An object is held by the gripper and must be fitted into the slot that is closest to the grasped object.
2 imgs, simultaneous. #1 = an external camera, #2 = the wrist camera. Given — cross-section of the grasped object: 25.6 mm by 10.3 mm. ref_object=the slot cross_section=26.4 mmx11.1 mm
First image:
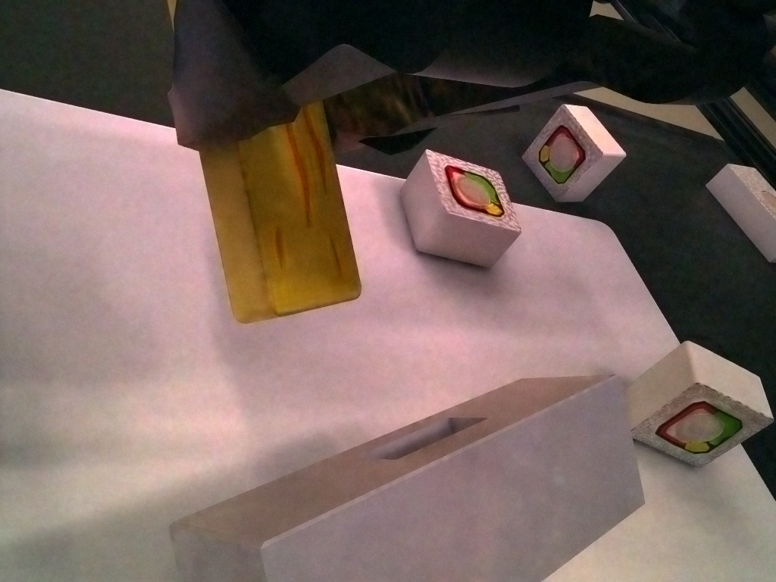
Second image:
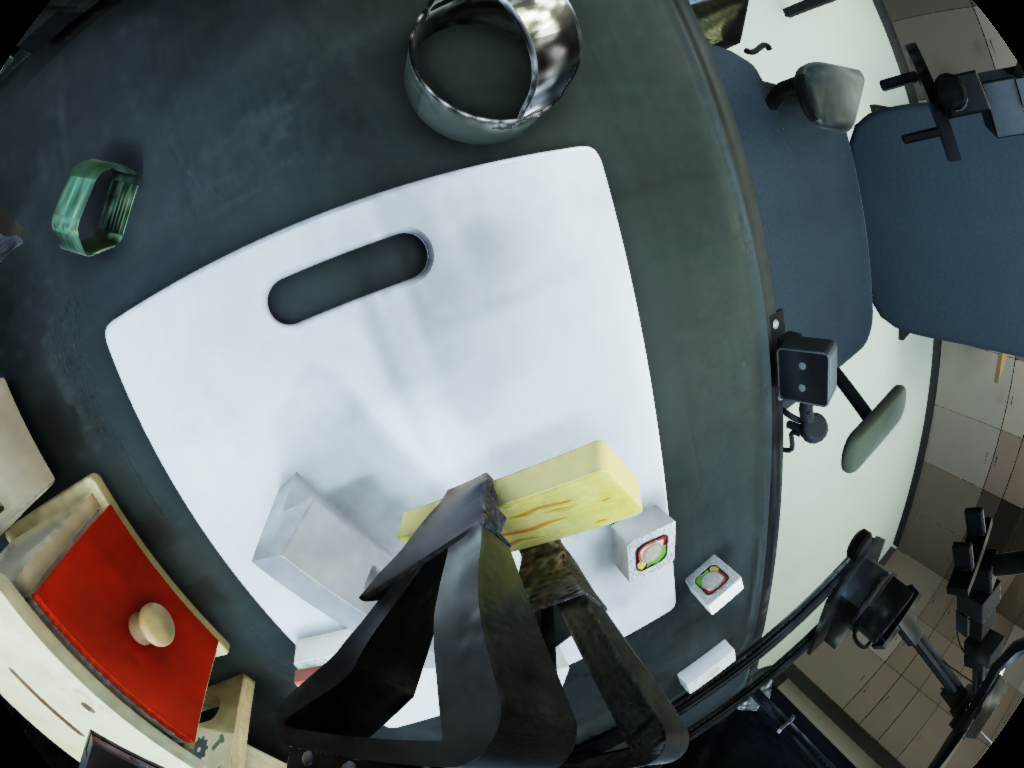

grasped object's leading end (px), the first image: [302, 311]
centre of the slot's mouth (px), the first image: [424, 436]
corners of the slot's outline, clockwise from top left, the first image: [354, 457], [448, 417], [489, 417], [395, 460]
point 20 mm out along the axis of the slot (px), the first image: [403, 334]
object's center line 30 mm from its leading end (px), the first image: [270, 156]
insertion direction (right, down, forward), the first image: [0.20, 0.98, 0.02]
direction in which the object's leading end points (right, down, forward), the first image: [0.20, 0.98, 0.01]
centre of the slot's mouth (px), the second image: [392, 593]
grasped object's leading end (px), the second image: [424, 540]
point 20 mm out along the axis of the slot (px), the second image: [425, 589]
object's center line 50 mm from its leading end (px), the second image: [544, 505]
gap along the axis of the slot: 28.2 mm
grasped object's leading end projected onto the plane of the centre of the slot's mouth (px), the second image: [377, 552]
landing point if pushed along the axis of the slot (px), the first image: [332, 456]
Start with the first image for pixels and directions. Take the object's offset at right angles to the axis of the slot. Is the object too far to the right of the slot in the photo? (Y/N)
N
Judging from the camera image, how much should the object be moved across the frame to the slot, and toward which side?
17.9 mm toward the right
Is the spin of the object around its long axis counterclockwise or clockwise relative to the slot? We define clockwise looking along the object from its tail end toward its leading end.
counterclockwise
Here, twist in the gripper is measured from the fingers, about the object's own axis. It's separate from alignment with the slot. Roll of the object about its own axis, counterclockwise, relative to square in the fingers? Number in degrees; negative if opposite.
6
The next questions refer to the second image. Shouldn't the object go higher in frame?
No
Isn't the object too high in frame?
Yes
